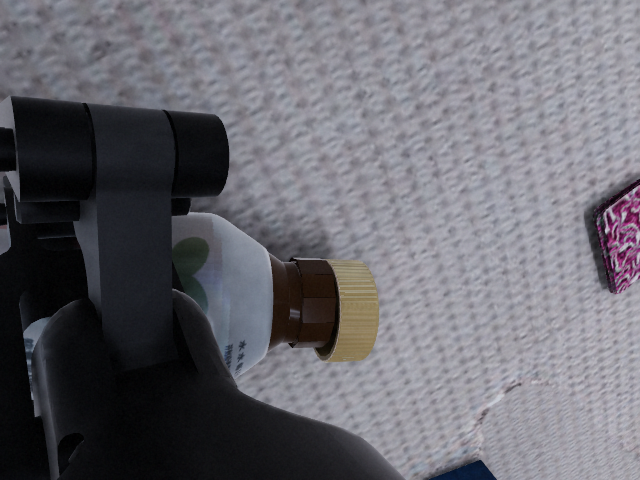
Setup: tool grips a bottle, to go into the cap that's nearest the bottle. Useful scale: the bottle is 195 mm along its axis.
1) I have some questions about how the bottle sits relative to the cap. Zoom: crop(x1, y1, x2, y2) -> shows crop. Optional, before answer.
crop(130, 200, 370, 440)
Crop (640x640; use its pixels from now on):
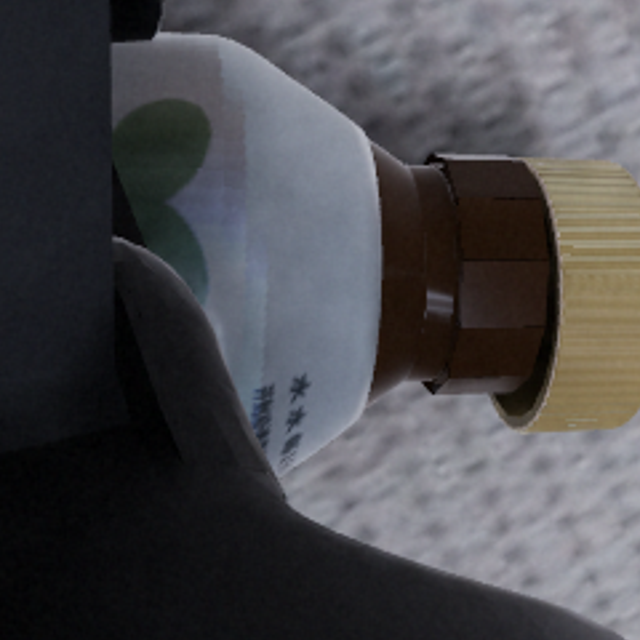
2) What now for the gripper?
Move the bottle 2.9 mm down in the image and 2.0 mm farther from the camera. Then guide it straight in.
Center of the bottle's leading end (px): [509, 271]
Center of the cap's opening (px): [512, 292]
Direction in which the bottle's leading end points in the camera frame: [0.95, 0.04, 0.30]
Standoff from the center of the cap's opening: 1.1 mm
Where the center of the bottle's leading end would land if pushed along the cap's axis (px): [516, 271]
